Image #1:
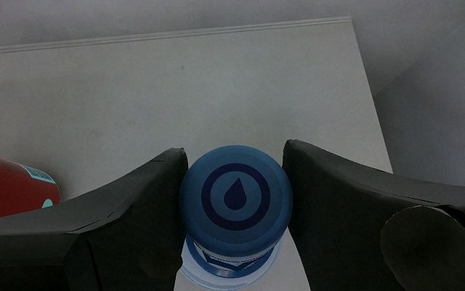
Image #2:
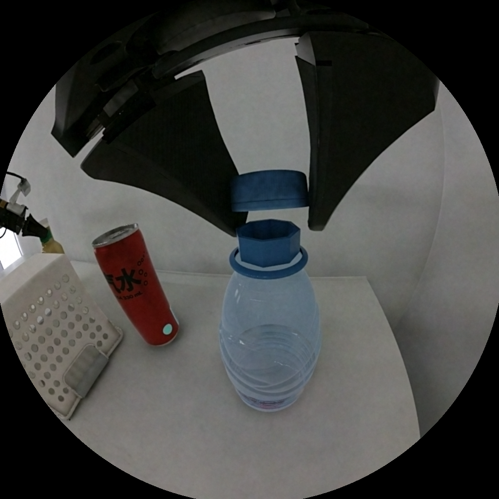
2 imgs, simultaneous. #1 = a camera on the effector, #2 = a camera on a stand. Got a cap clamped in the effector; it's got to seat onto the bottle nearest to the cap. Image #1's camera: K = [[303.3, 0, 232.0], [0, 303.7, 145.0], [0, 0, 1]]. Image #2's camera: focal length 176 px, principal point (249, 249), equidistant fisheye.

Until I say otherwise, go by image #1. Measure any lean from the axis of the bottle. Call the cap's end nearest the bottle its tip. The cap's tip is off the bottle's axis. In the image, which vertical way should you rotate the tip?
Up
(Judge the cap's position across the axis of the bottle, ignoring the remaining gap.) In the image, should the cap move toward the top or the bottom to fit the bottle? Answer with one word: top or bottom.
bottom
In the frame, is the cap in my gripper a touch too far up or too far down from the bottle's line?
up
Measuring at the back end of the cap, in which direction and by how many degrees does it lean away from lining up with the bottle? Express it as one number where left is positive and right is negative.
+3°
